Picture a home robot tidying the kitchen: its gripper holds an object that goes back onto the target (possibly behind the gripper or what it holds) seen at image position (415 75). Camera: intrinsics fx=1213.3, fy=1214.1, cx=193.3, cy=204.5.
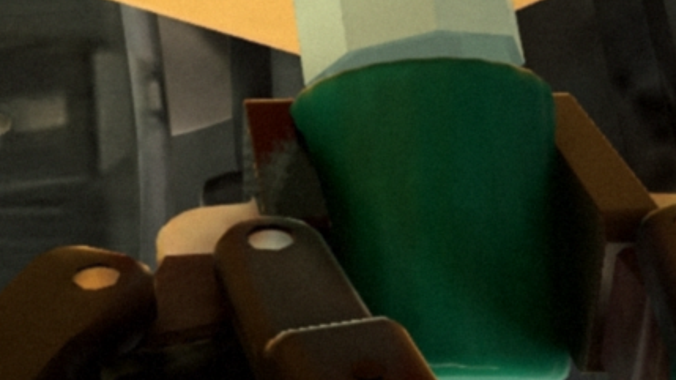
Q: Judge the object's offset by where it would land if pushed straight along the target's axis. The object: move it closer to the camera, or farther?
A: Closer
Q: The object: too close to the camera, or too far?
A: Too far
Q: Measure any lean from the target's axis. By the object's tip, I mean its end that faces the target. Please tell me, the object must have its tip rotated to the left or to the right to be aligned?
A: To the left.
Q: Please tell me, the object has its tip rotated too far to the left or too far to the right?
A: Too far to the right.
